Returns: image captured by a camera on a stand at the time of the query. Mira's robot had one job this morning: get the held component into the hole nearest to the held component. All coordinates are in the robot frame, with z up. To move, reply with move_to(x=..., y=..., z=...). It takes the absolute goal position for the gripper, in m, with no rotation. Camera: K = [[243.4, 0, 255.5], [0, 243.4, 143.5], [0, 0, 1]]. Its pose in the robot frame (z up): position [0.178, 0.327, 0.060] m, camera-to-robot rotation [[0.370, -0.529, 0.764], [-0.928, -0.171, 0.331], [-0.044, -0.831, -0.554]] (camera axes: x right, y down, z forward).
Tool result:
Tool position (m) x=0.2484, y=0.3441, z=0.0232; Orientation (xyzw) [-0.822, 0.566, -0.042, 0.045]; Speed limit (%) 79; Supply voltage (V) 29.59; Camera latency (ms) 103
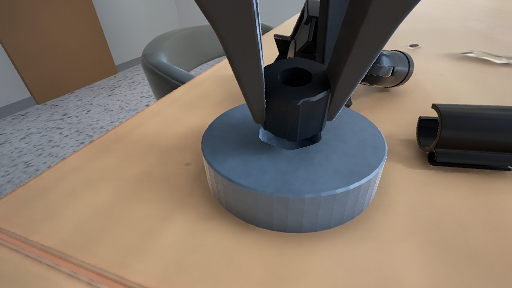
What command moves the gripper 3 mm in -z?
move_to(x=0.2484, y=0.3441, z=0.0202)

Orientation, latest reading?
[-0.822, 0.566, -0.042, 0.045]

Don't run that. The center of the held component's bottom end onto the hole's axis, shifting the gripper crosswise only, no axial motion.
move_to(x=0.2527, y=0.3458, z=0.0232)
